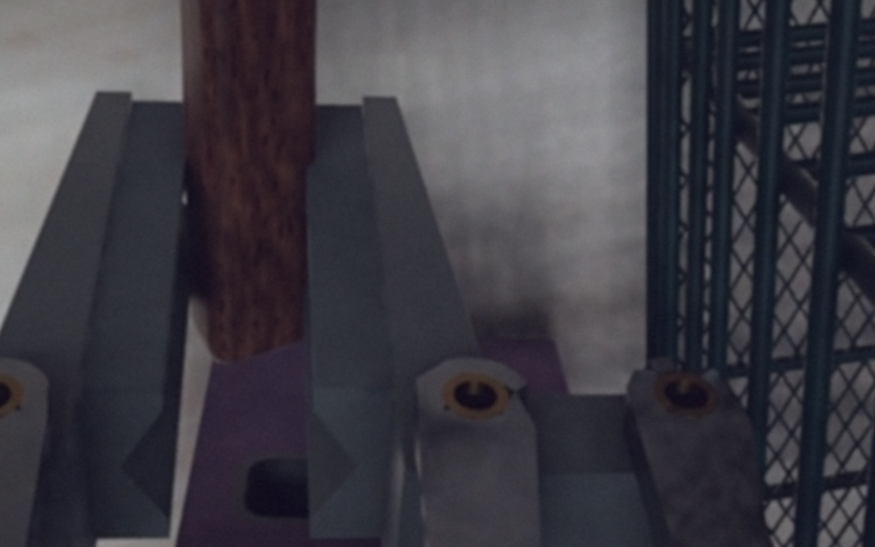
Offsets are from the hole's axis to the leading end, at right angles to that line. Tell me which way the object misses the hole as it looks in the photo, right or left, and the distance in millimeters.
Left, 7.9 millimeters

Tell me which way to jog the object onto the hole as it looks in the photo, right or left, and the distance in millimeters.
Right, 7.9 millimeters

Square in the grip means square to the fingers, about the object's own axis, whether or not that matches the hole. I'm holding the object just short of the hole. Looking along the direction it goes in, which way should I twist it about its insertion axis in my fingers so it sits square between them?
Clockwise

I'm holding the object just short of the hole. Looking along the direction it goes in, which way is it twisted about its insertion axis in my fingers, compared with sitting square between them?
Counterclockwise

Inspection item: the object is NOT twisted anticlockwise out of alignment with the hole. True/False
False

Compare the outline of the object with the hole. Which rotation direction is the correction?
Clockwise

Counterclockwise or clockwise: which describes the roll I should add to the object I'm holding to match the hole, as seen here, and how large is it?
Clockwise, 28°.

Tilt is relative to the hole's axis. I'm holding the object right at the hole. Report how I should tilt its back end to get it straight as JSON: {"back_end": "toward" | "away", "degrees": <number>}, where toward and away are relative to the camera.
{"back_end": "away", "degrees": 10}

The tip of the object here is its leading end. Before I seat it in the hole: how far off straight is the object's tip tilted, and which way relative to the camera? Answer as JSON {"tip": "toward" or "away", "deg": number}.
{"tip": "away", "deg": 10}

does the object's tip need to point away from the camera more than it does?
no
